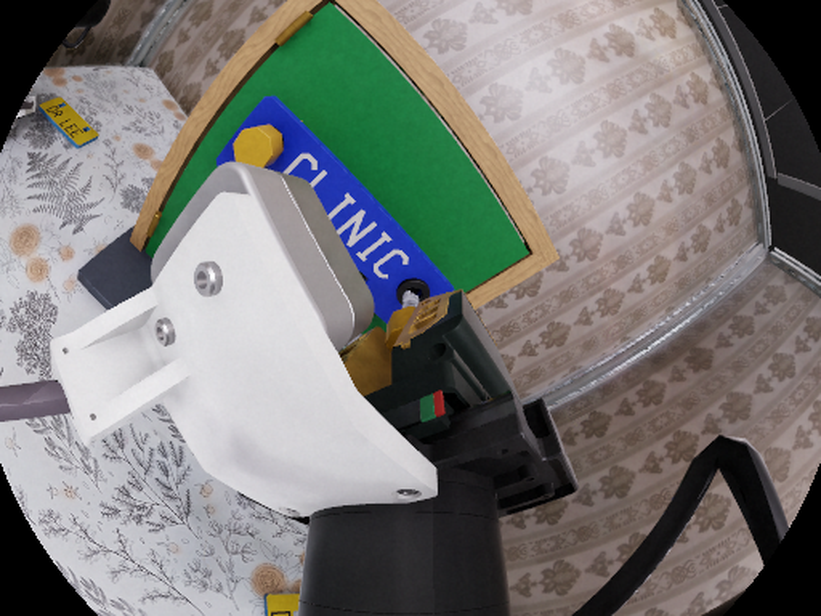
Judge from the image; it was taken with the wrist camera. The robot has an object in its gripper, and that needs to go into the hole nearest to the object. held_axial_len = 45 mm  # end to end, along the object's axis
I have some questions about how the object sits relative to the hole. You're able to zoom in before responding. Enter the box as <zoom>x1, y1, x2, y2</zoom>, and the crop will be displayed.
<zoom>330, 220, 500, 390</zoom>
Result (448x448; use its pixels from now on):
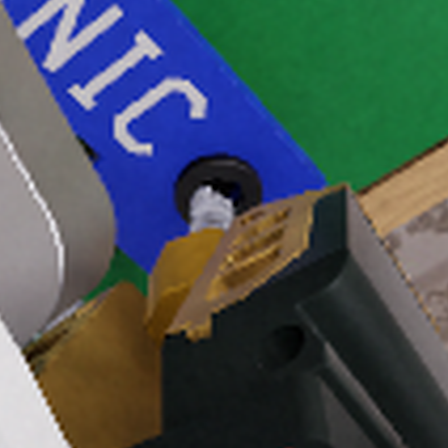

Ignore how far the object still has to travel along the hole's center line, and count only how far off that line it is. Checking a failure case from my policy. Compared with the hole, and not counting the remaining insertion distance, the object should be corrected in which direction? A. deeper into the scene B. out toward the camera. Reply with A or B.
A

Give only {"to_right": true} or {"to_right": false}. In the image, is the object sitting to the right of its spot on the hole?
{"to_right": false}

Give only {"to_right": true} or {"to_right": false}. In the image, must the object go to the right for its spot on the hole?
{"to_right": true}
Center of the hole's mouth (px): [218, 198]
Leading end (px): [211, 202]
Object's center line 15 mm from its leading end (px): [211, 239]
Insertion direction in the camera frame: [-0.01, -0.61, 0.79]
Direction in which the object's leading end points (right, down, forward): [-0.01, -0.57, 0.82]
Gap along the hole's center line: 21.2 mm
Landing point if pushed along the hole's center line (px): [210, 154]
